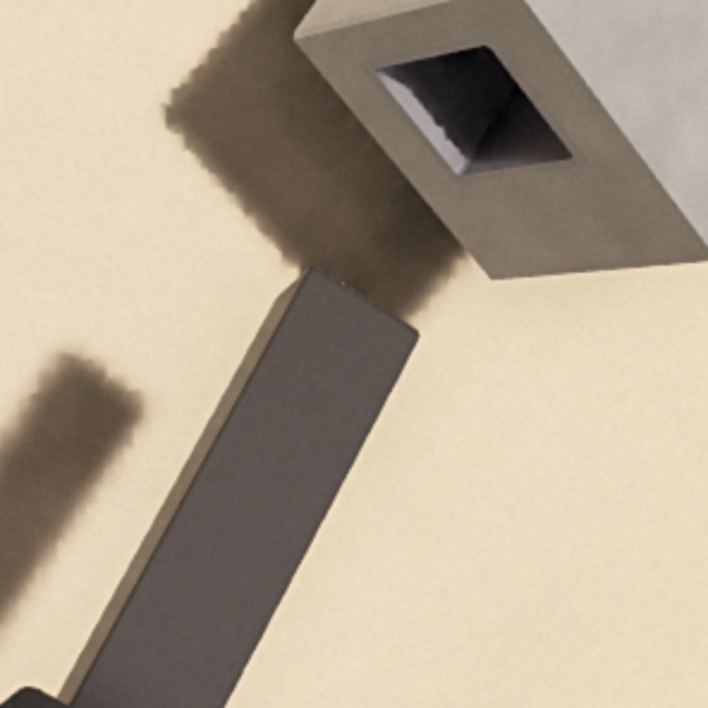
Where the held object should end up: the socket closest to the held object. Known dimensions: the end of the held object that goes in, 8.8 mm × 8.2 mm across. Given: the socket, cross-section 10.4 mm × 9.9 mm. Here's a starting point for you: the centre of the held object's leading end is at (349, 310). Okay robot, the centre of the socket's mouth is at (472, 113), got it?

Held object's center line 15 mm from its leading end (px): (229, 526)
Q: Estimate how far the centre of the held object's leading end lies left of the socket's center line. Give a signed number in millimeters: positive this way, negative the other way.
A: 0
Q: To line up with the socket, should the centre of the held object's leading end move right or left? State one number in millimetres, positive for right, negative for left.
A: 0
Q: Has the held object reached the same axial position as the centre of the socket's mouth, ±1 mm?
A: No
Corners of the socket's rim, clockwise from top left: (372, 69), (488, 44), (575, 158), (457, 175)
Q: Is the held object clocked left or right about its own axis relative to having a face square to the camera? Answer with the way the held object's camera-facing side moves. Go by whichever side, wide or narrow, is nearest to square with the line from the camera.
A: Right
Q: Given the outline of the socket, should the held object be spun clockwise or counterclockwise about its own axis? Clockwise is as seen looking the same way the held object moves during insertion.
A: Clockwise
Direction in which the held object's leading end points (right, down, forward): [0.49, -0.84, 0.24]
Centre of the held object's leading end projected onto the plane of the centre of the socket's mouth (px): (476, 113)
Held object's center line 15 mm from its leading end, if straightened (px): (224, 507)
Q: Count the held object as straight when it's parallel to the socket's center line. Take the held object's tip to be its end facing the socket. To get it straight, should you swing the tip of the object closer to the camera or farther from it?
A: farther
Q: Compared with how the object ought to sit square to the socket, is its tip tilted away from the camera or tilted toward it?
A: Toward it
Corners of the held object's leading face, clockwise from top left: (279, 291), (311, 262), (425, 330), (384, 355)
